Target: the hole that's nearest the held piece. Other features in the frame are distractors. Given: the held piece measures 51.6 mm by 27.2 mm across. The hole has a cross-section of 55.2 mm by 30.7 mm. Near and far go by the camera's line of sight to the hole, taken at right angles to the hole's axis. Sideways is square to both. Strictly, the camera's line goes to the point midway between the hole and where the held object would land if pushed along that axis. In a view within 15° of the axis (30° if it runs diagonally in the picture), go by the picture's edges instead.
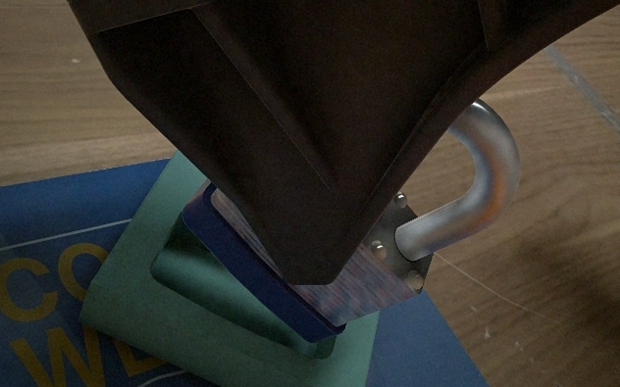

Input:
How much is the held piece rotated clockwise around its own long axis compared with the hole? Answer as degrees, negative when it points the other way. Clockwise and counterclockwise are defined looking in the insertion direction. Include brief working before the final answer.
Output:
Across its leading end, its midline runs from [197, 189] to [325, 317]
Matched to the hole, that would run from [191, 198] to [329, 308]
So it's rolled about 8° clockwise
Final answer: 8
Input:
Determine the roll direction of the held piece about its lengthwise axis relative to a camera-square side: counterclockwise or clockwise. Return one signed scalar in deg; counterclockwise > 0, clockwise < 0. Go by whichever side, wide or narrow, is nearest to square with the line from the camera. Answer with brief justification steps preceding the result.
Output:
Across its leading end, its midline runs from [197, 189] to [325, 317]
Square to the camera, that would run from [218, 174] to [309, 338]
So it's rolled about 22° counterclockwise
Final answer: 22
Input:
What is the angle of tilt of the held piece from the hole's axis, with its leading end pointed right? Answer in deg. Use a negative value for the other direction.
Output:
-18
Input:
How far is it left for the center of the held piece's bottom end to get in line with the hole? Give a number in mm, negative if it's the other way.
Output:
-1.8
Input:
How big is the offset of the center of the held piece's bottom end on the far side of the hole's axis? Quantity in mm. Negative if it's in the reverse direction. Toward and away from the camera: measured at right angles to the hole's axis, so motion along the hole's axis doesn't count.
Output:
1.1
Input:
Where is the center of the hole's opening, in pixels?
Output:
[254, 281]
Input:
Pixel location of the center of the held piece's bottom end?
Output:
[263, 255]
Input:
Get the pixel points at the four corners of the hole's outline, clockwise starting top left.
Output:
[186, 200], [349, 283], [328, 368], [141, 279]
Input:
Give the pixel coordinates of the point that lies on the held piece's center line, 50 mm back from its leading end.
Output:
[401, 178]
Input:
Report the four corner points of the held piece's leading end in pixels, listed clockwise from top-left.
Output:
[220, 161], [340, 284], [309, 353], [170, 220]
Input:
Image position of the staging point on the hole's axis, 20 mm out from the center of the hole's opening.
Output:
[281, 242]
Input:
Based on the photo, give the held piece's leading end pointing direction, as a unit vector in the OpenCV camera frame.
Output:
[-0.65, 0.40, 0.64]
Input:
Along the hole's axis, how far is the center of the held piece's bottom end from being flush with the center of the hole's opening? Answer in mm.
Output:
10.2 mm
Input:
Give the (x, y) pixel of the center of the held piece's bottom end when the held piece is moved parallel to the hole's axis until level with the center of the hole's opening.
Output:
[250, 274]
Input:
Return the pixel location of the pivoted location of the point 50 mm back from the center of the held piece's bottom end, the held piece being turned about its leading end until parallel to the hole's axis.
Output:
[346, 132]
